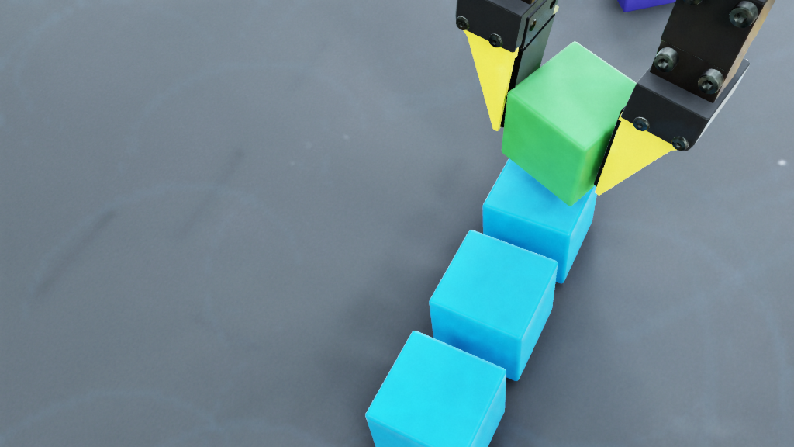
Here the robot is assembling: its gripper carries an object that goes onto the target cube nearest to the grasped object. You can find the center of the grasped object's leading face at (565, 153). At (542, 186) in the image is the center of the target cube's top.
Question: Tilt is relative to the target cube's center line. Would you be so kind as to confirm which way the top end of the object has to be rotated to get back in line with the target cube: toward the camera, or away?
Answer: Away

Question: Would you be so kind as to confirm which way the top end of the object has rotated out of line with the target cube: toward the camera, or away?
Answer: Toward

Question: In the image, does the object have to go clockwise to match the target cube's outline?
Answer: No.

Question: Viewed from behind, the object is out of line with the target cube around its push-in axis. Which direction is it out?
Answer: Clockwise

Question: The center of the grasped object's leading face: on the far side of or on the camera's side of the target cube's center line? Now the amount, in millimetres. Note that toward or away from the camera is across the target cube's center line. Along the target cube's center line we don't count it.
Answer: 8 mm to the far side

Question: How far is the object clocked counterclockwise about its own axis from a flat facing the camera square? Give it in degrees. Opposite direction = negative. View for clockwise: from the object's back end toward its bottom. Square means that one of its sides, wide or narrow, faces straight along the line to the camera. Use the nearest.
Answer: -31

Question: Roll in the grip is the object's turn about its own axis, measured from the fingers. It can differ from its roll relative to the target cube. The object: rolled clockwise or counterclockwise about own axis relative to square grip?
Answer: clockwise

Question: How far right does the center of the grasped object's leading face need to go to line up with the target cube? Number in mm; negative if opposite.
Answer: -6

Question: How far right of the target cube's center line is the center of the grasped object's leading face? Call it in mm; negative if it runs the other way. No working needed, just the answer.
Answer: 6

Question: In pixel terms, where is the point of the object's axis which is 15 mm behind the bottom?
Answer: (572, 124)

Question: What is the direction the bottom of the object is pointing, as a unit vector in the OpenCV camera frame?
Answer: [0.05, 0.52, 0.86]

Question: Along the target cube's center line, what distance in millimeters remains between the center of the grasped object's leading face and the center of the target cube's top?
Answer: 8 mm

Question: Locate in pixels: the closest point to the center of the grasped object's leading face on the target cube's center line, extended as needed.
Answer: (543, 170)

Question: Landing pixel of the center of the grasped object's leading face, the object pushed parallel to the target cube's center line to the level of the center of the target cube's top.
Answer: (563, 169)
